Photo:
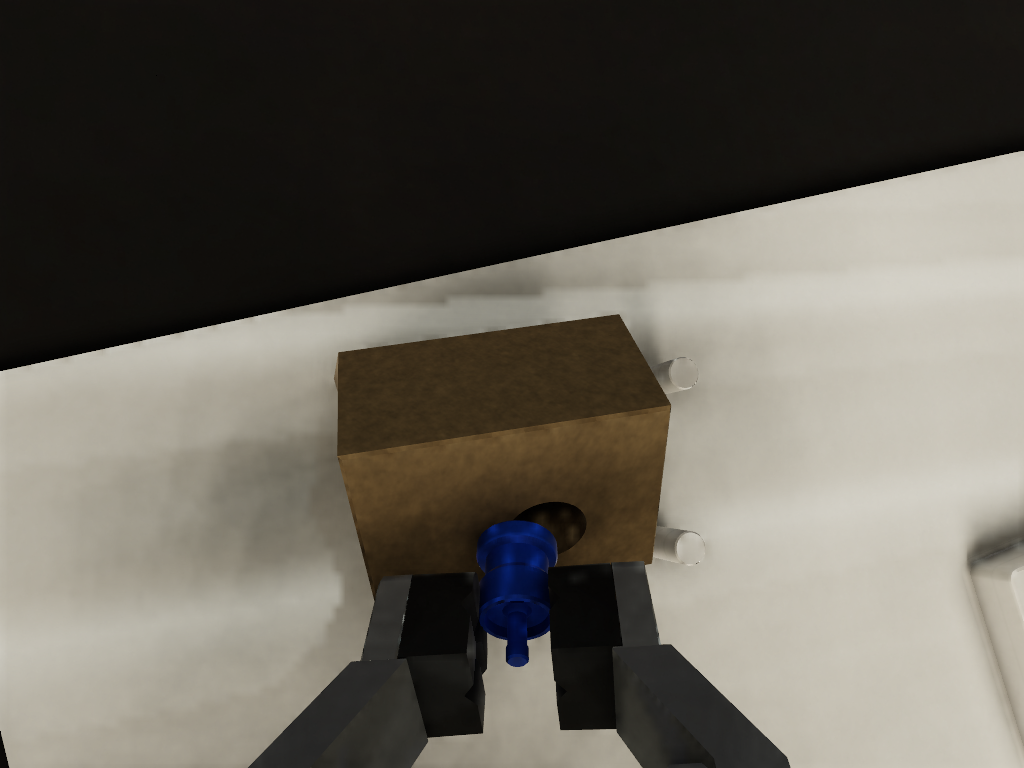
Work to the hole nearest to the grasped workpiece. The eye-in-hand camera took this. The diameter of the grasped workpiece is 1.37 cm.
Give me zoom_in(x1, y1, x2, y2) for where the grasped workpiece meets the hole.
zoom_in(380, 440, 610, 670)
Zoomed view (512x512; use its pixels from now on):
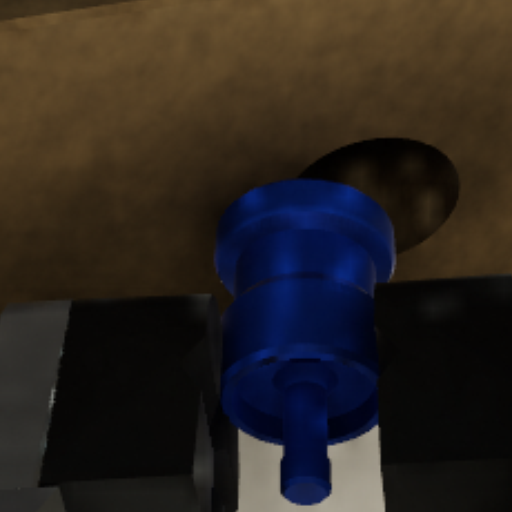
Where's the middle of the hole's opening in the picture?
(371, 202)
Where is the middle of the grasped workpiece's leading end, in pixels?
(304, 232)
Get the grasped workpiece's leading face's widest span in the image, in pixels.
177 px
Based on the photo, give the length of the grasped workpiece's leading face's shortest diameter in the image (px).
112 px
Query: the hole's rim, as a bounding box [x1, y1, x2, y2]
[280, 137, 459, 263]
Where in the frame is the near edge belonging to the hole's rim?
(356, 142)
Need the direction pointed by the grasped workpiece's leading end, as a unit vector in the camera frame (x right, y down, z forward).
[0.00, -0.63, 0.77]
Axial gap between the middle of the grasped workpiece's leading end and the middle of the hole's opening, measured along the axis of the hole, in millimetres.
1.6 mm
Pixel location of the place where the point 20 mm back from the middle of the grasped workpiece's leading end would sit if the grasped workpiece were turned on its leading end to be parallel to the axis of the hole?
(360, 461)
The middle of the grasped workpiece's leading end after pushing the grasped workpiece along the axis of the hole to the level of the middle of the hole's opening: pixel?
(301, 216)
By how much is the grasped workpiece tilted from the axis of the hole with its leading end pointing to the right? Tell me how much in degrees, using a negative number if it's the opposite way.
11
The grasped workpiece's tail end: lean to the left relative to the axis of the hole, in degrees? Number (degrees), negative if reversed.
11
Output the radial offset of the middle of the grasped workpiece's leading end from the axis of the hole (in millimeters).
5.6 mm
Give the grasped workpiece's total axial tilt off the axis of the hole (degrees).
11 degrees
